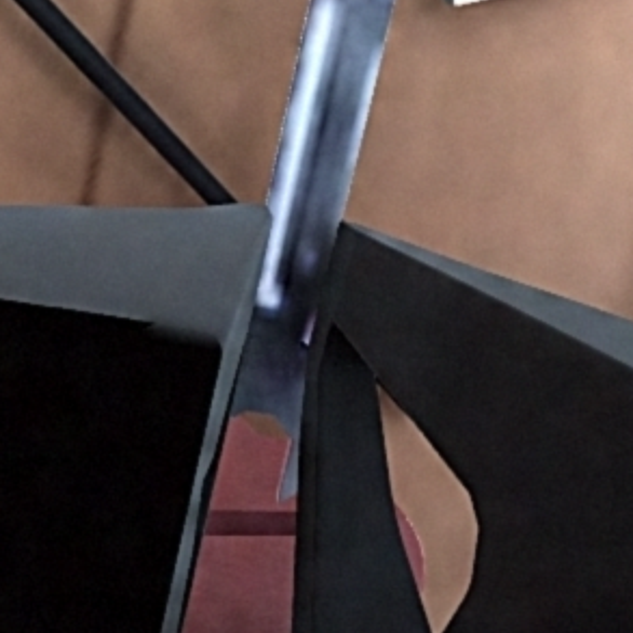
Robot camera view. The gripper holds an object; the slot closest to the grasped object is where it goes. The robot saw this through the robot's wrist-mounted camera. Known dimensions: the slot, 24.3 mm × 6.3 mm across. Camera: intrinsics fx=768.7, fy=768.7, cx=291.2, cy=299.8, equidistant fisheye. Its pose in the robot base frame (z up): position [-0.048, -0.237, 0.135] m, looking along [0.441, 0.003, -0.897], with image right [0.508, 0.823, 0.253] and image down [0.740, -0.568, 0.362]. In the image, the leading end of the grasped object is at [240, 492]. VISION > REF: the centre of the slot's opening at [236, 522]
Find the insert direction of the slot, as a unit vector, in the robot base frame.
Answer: [0.73, -0.68, 0.00]
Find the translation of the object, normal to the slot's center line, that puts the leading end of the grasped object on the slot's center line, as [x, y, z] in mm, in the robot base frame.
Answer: [0.9, 1.0, -3.1]
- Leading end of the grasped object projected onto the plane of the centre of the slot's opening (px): [232, 535]
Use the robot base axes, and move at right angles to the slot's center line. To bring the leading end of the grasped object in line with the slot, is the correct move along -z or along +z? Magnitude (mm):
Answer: -z, 3.1 mm
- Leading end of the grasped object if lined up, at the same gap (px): [244, 480]
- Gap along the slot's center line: 7.8 mm
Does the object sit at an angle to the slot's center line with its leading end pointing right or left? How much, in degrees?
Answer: Left, 1°
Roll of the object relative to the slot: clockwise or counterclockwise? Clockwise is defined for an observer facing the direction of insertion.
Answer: Clockwise
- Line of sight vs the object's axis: 51°
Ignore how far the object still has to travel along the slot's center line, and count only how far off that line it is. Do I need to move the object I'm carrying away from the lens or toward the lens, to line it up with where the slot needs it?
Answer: I need to move it away from the lens.
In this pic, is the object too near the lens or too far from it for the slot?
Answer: Too near
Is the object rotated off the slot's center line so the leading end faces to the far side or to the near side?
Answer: Far side
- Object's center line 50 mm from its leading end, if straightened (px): [310, 139]
